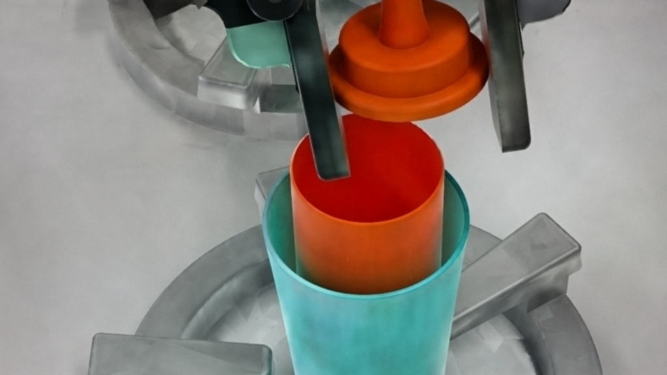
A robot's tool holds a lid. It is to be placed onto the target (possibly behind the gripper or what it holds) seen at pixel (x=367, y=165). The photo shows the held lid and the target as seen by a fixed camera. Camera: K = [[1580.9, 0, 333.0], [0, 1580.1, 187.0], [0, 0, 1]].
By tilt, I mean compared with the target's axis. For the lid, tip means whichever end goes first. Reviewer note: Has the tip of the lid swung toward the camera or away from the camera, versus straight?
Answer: The tip has swung 8.8° toward the camera.
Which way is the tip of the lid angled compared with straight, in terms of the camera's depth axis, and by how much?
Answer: Toward the camera, 8.8°
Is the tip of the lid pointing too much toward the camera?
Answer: Yes
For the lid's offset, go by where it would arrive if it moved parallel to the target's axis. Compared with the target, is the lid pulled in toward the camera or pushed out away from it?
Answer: Pushed out
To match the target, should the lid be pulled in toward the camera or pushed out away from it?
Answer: Pulled in
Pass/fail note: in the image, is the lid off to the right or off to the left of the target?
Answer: Off to the right
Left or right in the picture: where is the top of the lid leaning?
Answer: Left
